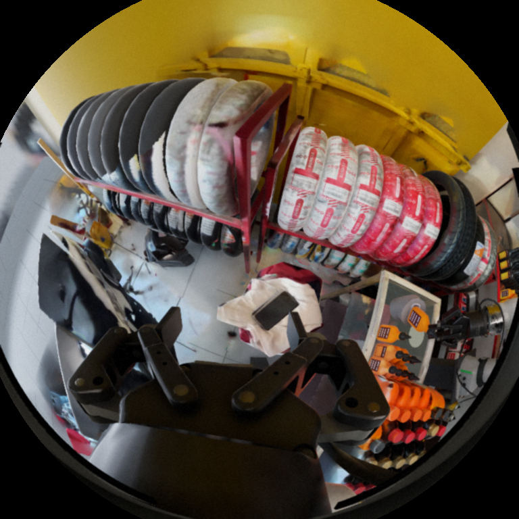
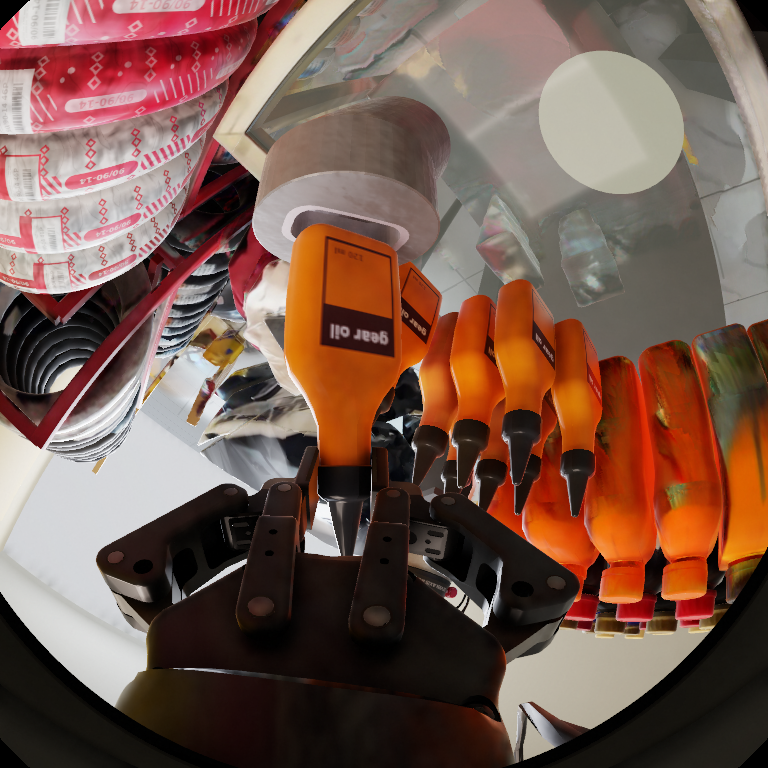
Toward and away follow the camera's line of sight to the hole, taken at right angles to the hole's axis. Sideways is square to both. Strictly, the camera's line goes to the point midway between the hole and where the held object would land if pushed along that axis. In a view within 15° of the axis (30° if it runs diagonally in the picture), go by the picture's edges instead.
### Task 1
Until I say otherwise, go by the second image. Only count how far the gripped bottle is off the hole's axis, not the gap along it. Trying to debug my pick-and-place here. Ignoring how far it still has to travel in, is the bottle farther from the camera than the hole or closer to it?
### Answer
Farther
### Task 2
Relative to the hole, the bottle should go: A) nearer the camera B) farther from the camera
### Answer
A
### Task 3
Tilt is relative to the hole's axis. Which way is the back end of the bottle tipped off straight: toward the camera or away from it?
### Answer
The back end is tipped toward the camera.
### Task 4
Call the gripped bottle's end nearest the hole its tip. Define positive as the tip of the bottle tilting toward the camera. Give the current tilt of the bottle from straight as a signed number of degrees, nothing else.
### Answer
-5
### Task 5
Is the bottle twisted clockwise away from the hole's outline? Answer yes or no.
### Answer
Yes
